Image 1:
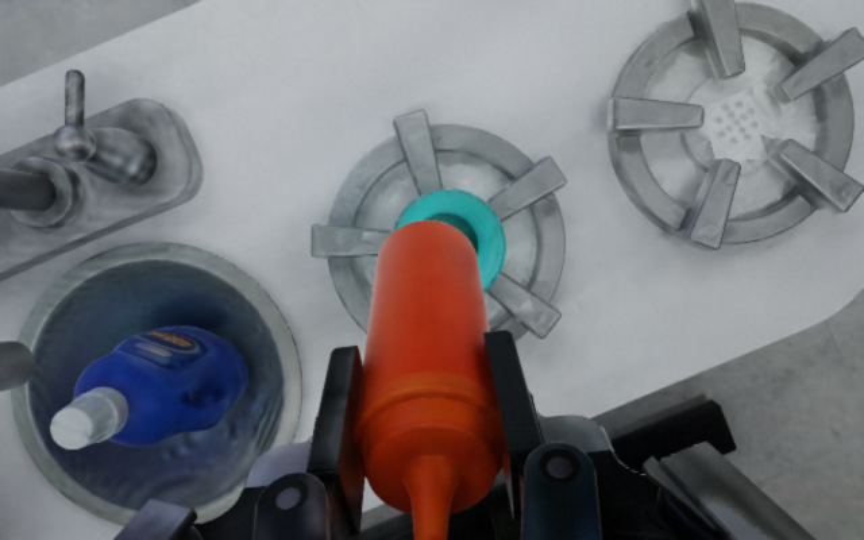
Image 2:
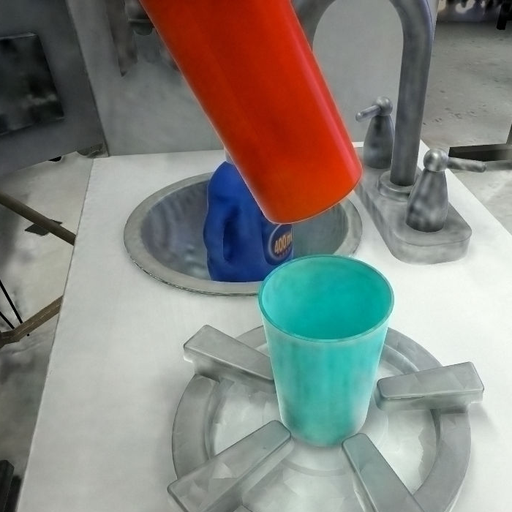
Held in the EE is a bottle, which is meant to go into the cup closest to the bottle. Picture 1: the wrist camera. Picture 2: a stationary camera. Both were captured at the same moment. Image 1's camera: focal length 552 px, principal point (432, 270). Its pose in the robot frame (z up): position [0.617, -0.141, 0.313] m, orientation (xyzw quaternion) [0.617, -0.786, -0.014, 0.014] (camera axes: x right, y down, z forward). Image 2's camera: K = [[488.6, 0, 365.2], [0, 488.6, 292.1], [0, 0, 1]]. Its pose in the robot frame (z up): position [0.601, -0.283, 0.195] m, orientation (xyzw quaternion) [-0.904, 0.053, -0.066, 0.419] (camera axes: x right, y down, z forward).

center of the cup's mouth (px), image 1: (448, 246)
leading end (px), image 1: (427, 264)
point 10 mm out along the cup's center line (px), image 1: (449, 246)
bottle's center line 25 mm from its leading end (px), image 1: (428, 302)
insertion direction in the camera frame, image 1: [0.00, -0.04, 1.00]
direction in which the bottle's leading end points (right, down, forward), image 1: [-0.02, -0.49, 0.87]
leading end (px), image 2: (314, 192)
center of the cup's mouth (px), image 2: (327, 293)
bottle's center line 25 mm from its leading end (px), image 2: (276, 122)
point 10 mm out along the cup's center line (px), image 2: (327, 271)
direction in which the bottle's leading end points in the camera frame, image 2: [0.39, 0.72, 0.57]
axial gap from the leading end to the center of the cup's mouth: 3.52 cm
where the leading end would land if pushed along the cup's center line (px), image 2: (313, 276)
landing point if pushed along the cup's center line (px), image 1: (427, 262)

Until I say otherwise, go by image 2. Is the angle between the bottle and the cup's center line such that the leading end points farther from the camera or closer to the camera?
closer

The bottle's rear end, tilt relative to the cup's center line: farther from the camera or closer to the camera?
farther

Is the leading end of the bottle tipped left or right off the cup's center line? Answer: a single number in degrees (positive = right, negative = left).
27.1

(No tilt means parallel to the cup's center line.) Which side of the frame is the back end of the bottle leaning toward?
Left

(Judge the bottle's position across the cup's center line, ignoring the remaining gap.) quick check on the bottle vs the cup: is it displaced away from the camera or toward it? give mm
away from the camera, 9.7 mm

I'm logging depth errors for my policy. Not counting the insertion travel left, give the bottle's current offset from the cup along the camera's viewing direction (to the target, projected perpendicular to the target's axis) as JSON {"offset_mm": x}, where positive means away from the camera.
{"offset_mm": 9.7}

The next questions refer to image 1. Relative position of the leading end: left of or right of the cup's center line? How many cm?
0.88 cm left

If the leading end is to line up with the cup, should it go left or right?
right
